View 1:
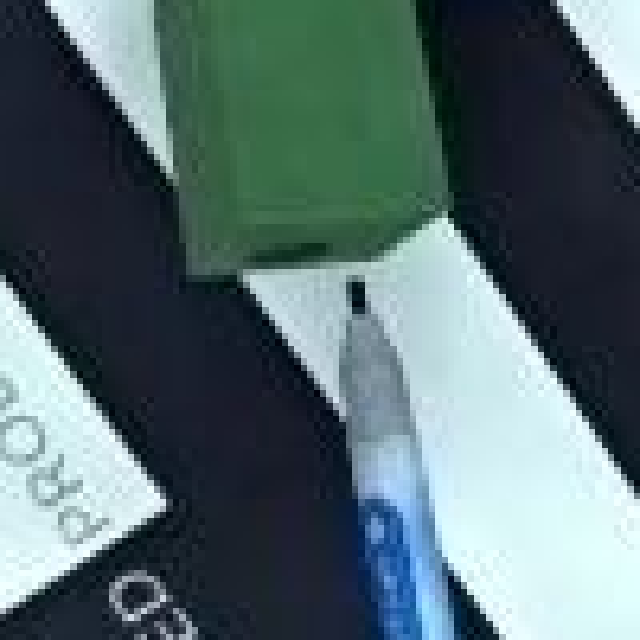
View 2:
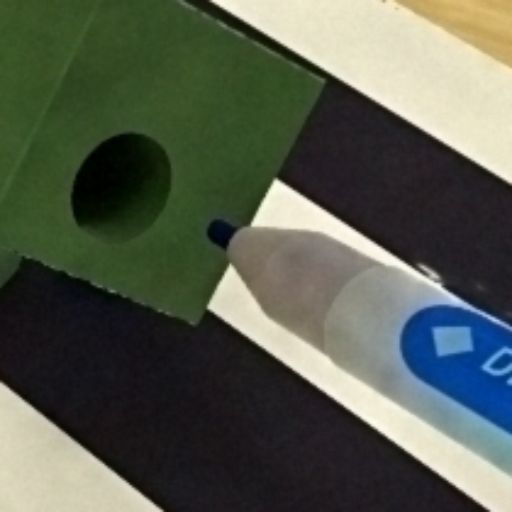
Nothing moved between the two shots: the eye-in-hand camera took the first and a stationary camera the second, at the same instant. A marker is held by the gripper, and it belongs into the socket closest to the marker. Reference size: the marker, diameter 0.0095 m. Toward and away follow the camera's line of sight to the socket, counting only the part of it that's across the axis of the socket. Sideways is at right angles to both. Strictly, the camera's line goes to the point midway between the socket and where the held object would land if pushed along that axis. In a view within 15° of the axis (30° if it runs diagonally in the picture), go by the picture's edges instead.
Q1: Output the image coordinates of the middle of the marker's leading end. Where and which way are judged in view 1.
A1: (353, 278)
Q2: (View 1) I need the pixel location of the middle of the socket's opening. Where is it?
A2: (289, 254)
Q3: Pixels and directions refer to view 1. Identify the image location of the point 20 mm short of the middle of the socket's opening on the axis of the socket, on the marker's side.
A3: (313, 401)
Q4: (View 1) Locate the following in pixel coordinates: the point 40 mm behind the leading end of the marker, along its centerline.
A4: (408, 571)
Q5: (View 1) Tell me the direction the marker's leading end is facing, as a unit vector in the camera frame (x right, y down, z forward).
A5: [-0.18, -0.97, 0.16]
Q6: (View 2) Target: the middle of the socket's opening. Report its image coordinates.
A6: (122, 189)
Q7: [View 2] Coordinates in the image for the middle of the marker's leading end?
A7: (213, 228)
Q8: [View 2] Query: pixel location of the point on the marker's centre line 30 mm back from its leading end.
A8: (438, 358)
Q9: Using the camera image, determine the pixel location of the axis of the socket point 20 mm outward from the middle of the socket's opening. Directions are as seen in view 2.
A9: (250, 263)
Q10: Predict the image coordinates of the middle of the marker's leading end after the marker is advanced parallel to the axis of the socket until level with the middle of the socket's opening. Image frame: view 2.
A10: (188, 214)
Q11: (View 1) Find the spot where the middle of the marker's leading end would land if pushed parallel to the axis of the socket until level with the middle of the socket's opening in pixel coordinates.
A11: (348, 248)
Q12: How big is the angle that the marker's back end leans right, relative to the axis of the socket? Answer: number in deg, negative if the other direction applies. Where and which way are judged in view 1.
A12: 1
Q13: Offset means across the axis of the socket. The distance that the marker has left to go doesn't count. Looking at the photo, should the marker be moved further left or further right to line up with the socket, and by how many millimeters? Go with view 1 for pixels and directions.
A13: Further left, 8.1 mm
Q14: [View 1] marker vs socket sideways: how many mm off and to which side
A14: 8.1 mm, right
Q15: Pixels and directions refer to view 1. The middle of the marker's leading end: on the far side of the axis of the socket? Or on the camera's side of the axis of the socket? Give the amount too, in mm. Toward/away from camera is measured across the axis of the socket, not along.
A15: Far side, 2.6 mm
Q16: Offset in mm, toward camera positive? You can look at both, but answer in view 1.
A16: -2.6 mm
